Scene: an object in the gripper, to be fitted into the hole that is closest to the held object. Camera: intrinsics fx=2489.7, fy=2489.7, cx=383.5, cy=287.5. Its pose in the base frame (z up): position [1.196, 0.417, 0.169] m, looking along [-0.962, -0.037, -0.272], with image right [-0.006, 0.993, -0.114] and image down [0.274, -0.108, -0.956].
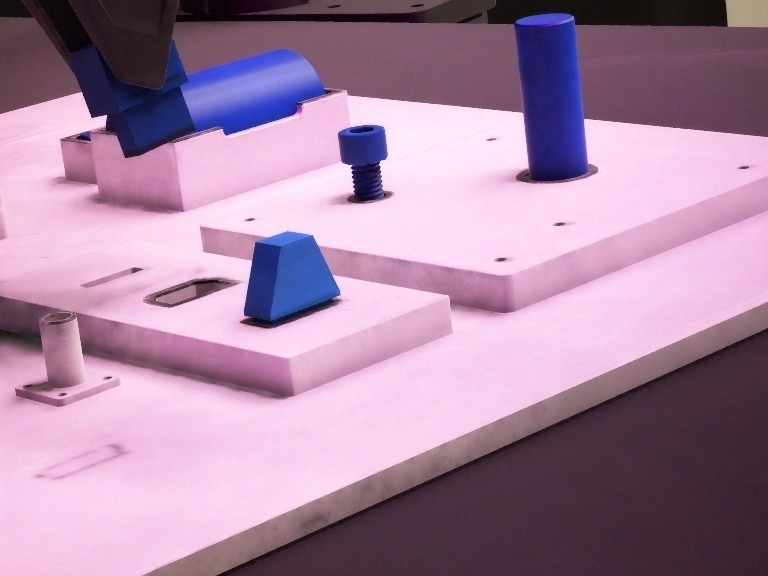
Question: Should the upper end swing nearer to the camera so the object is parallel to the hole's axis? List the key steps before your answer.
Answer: If it were straight, the object would be seen about 78° from end-on
It's seen about 83° from end-on
Its upper end leans 83 - 78 = 5° further from the camera, so its bottom points nearer to the camera
So: yes
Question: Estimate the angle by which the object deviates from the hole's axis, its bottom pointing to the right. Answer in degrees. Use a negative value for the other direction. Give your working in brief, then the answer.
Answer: Bottom at (157,144)
10 mm back along its center line: (141,104)
If it were straight, that would be at (151,102)
The difference has a component of 9.3 px to the left
At about 4.37 px/mm, that's 9.3 / 4.37 = 2.1 mm
Its upper end leans asin(2.1 / 10) = 12° that way, so its bottom points to the right
So: 12
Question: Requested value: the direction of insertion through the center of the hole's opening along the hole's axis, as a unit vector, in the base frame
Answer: [0.00, 0.00, -1.00]
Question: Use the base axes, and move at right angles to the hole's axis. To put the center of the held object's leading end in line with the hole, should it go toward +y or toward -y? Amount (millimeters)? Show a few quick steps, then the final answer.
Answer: Move to the right ≈ 2.5 mm, along [-0.12, 0.99, 0.00]
Move further from the camera ≈ -0.9 mm, along [-0.99, -0.12, 0.00]
y: 2.5 × 0.99 + -0.9 × -0.12 = 2.6 mm
So: 2.6 mm +y
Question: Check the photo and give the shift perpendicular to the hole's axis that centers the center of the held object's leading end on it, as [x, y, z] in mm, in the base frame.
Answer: [0.6, 2.6, 0.0]
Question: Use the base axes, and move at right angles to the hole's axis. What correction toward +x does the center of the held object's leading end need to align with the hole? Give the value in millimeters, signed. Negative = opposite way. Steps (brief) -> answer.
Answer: Move to the right ≈ 2.5 mm, along [-0.12, 0.99, 0.00]
Move further from the camera ≈ -0.9 mm, along [-0.99, -0.12, 0.00]
x: 2.5 × -0.12 + -0.9 × -0.99 = 0.6 mm
So: 0.6
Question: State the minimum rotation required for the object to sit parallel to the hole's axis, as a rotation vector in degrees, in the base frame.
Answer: [-13, 4, 0]
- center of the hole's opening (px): (188,290)
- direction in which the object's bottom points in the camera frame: [0.33, 0.92, 0.20]
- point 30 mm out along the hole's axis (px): (171,166)
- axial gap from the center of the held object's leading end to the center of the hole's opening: 35.4 mm
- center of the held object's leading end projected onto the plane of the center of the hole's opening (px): (178,291)
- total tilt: 13°
